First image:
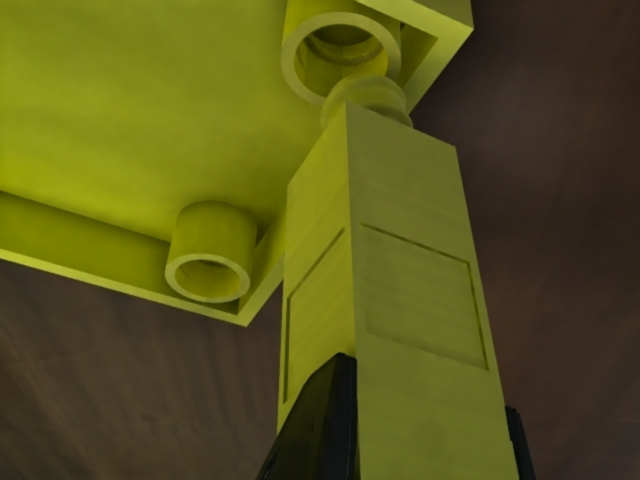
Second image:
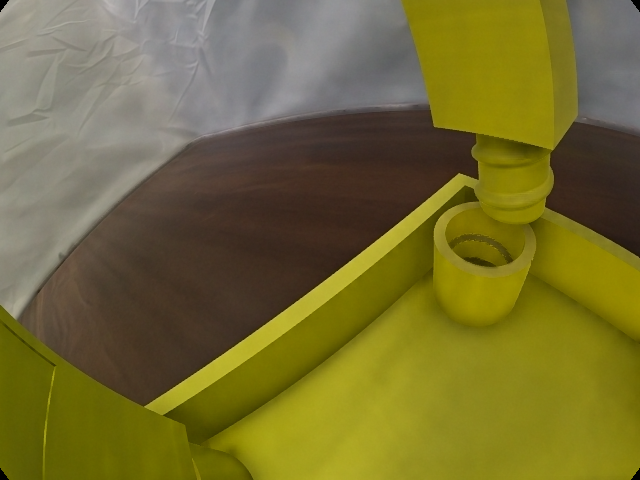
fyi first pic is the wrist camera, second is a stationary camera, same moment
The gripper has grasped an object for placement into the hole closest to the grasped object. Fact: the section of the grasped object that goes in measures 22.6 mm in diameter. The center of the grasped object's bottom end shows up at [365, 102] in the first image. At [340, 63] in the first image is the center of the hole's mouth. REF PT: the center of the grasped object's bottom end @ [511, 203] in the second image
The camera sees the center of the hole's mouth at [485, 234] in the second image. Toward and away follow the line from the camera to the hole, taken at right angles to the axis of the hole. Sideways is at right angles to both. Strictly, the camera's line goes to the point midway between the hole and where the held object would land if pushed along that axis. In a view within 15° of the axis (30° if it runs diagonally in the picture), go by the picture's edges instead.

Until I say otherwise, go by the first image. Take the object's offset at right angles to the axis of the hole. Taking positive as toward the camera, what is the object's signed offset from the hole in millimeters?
-7.2 mm

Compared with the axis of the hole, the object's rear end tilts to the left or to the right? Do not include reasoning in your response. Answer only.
right

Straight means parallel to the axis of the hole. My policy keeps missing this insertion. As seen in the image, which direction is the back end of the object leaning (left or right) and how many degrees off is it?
Right, 3 degrees

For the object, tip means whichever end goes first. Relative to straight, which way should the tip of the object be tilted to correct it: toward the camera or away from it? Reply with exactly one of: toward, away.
toward

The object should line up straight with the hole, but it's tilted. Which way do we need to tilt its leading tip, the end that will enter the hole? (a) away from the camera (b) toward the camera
b

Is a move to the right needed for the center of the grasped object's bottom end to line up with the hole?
no

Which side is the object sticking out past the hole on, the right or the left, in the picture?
right
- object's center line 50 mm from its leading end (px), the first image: [375, 241]
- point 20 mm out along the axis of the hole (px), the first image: [338, 115]
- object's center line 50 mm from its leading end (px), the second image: [497, 18]
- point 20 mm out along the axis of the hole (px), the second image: [492, 174]
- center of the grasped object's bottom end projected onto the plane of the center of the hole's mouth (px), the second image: [508, 222]
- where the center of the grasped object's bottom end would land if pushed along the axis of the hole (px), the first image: [365, 85]
